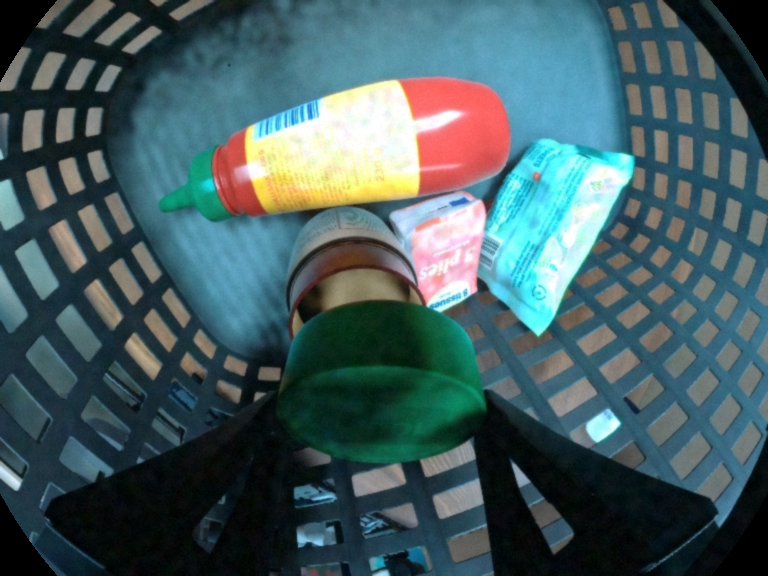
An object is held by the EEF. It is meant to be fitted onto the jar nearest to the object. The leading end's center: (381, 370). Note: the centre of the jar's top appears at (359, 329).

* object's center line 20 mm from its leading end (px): (381, 418)
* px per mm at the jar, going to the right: 2.4
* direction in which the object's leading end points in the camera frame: [0.01, -0.60, 0.80]
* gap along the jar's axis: 22.8 mm
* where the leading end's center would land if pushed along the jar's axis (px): (371, 332)
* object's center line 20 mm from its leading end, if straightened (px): (393, 413)
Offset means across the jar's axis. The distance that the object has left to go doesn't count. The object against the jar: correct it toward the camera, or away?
toward the camera
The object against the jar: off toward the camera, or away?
away
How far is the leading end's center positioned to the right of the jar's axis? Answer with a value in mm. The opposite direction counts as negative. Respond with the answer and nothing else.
4.5
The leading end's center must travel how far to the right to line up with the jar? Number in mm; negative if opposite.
-4.5
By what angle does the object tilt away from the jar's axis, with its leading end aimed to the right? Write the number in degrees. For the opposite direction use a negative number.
12.5
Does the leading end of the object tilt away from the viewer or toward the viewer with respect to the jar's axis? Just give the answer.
toward
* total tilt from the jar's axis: 13.8°
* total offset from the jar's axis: 5.6 mm
